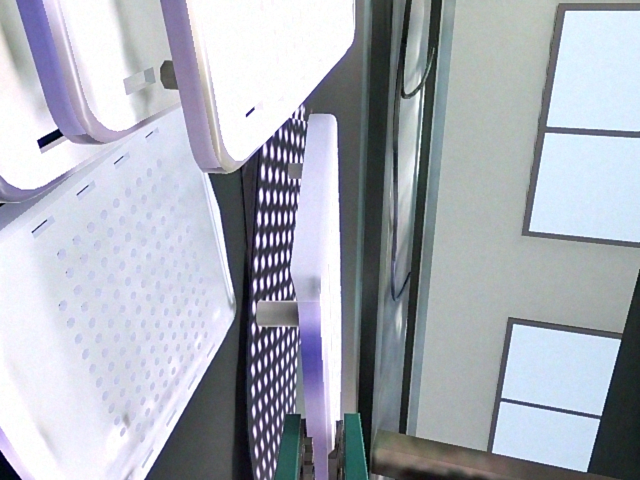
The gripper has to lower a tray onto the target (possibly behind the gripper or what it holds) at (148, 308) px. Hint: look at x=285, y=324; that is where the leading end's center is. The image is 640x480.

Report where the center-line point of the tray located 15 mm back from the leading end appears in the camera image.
x=328, y=324
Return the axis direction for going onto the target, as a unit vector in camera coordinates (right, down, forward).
[-0.96, -0.11, 0.26]
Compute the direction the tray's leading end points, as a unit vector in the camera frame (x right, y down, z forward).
[-1.00, 0.01, 0.06]
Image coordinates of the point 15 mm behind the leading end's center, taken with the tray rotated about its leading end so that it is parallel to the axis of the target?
x=326, y=331
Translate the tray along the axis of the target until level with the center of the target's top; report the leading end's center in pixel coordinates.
x=173, y=305
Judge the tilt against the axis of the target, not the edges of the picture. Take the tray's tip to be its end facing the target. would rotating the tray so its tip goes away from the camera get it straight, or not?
yes
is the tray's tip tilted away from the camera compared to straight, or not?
no
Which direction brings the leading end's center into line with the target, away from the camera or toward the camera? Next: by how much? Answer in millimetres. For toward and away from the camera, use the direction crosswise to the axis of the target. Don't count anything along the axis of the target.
Toward, 16.6 mm
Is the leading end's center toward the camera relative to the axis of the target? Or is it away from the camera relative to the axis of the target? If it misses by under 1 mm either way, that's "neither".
Away
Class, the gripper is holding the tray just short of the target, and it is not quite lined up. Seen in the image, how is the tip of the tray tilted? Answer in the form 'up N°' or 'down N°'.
down 9.1°
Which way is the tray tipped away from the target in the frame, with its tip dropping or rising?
dropping
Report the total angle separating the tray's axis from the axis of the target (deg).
13.9°
